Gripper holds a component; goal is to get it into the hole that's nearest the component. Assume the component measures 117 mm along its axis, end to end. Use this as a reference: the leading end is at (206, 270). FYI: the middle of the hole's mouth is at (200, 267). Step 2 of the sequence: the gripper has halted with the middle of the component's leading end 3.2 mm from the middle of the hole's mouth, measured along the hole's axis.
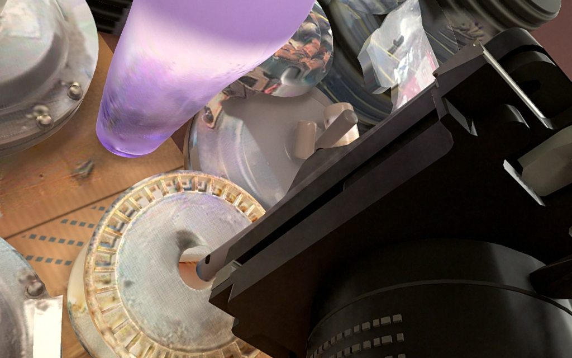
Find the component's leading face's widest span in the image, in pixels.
23
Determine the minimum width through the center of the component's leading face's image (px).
19
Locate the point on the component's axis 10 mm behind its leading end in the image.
(214, 264)
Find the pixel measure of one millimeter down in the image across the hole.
1.7
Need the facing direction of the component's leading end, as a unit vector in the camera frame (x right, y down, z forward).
[-0.62, 0.48, 0.61]
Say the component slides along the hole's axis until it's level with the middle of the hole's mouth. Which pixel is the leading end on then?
(203, 271)
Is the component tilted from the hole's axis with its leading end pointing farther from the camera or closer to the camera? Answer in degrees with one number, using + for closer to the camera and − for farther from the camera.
+12
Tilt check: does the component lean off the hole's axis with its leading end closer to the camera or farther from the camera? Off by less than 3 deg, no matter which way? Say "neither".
closer
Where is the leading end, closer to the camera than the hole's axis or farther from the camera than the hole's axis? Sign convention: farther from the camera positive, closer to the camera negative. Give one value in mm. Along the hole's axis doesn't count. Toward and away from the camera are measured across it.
+1
